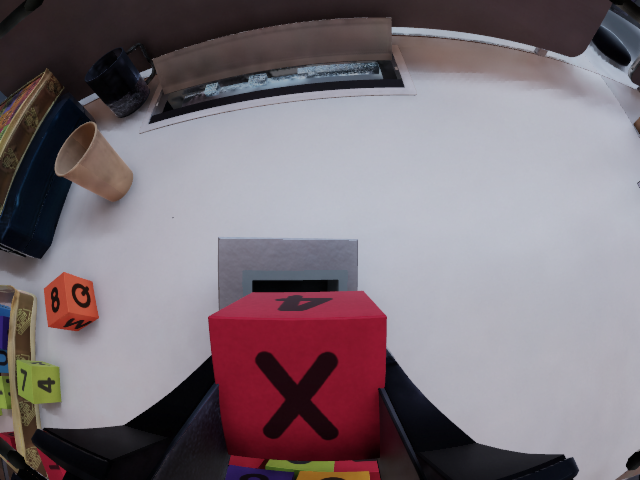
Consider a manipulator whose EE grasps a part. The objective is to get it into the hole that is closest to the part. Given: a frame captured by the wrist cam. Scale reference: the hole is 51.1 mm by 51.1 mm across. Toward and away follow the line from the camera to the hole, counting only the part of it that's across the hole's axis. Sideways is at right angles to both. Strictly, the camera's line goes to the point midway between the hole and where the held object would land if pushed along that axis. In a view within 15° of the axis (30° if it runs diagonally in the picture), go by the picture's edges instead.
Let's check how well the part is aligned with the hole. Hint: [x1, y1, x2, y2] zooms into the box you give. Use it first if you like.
[240, 240, 430, 430]
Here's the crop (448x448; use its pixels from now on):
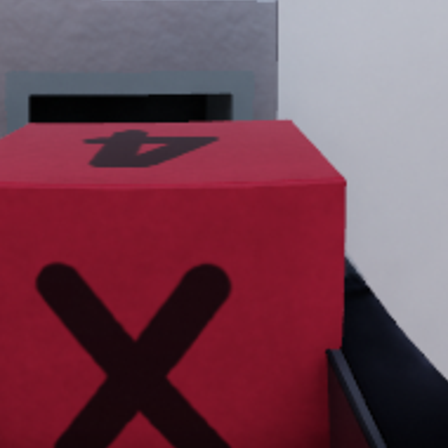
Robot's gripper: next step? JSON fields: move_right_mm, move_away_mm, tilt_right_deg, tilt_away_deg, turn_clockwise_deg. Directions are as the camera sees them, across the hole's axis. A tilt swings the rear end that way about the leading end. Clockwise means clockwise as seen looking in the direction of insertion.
{"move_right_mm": 0.7, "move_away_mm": 0.0, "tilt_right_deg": 13, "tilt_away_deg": 7, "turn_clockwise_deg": 2}
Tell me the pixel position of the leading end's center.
[161, 249]
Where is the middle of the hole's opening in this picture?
[133, 195]
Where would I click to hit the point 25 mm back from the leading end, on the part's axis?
[152, 299]
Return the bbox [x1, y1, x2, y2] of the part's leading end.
[27, 118, 291, 358]
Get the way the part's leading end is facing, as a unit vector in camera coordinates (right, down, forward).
[0.02, 0.04, 1.00]
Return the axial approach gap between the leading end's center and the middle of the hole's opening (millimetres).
41.6
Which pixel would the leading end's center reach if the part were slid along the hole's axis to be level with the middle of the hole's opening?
[130, 196]
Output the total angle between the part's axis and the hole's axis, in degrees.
14.4
